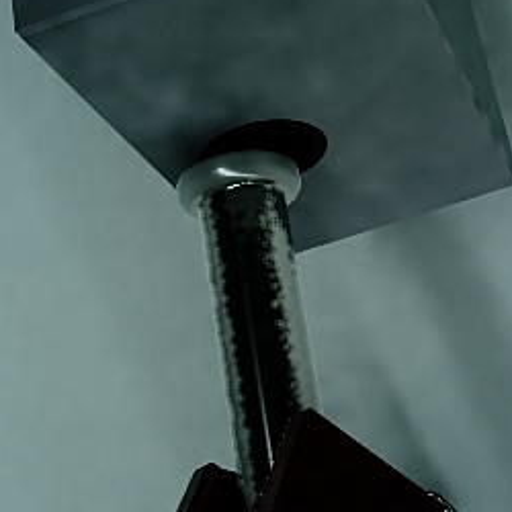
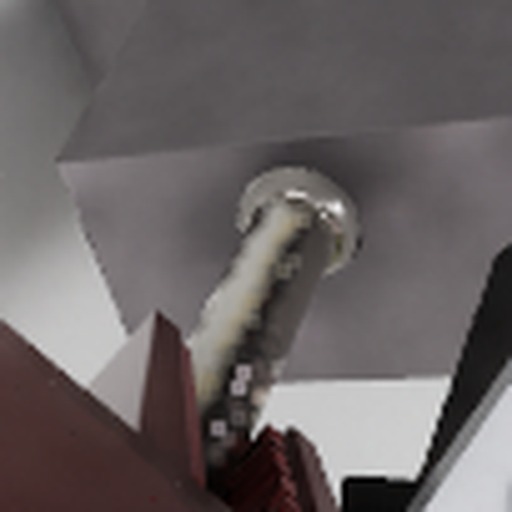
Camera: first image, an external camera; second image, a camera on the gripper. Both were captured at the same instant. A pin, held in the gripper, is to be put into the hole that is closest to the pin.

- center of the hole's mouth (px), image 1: (263, 154)
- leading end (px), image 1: (237, 175)
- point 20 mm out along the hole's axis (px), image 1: (288, 286)
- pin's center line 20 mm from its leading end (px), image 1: (259, 313)
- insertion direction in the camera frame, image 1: [-0.18, -0.86, 0.49]
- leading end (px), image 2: (302, 216)
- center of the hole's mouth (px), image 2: (299, 224)
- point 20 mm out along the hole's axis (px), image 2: (264, 318)
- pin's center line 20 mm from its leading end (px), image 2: (257, 307)
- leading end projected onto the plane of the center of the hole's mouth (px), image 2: (307, 202)
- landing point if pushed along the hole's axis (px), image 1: (233, 155)

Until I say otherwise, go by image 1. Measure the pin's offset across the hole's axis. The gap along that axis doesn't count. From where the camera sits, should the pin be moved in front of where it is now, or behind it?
behind

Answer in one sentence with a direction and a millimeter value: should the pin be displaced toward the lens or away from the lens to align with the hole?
It should be displaced 1.0 mm away from the lens.

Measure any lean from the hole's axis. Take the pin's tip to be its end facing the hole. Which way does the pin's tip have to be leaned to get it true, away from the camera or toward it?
Away

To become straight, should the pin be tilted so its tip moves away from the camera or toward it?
It should be tilted so its tip moves away from the camera.
